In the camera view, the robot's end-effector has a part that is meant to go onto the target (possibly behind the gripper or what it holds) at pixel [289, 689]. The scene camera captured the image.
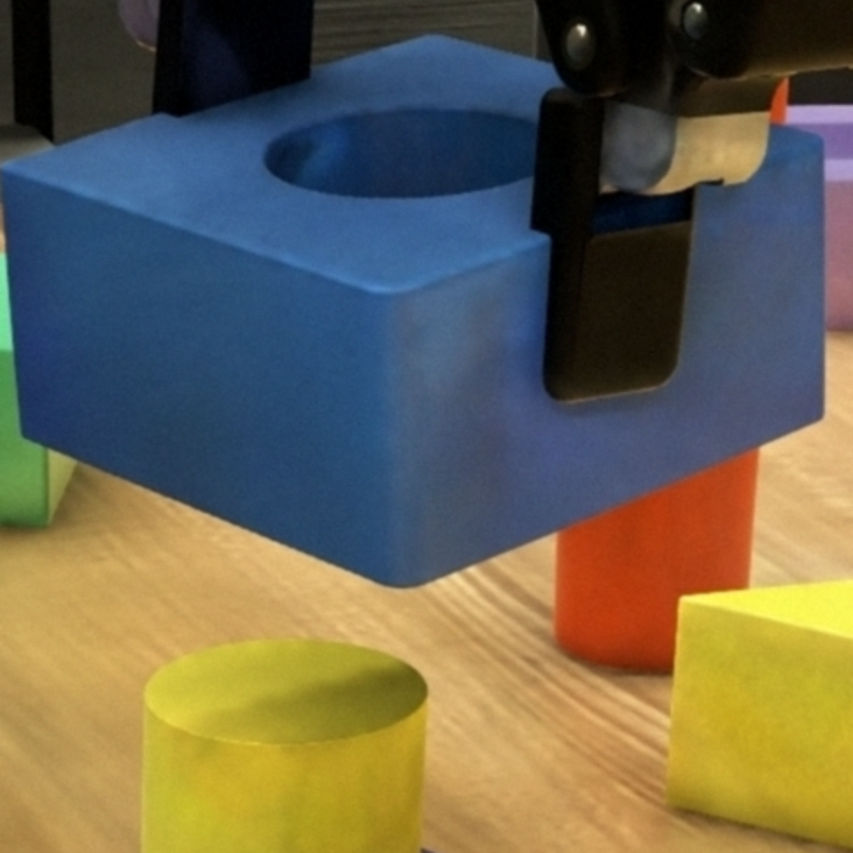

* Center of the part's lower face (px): (427, 427)
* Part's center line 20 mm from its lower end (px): (420, 283)
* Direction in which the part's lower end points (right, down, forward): [0.03, 0.93, 0.38]
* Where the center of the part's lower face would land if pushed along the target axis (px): (425, 695)
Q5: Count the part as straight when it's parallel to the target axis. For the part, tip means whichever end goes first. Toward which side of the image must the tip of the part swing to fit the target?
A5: Left
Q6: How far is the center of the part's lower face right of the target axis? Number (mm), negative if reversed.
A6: +18.1
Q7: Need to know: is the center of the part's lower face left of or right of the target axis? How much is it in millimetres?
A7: 18.1 mm right
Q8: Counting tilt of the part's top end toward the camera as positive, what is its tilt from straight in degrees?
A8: 4°
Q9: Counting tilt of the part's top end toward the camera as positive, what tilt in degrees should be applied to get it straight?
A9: -4°
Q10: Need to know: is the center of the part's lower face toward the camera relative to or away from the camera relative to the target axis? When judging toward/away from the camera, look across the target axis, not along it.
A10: Toward
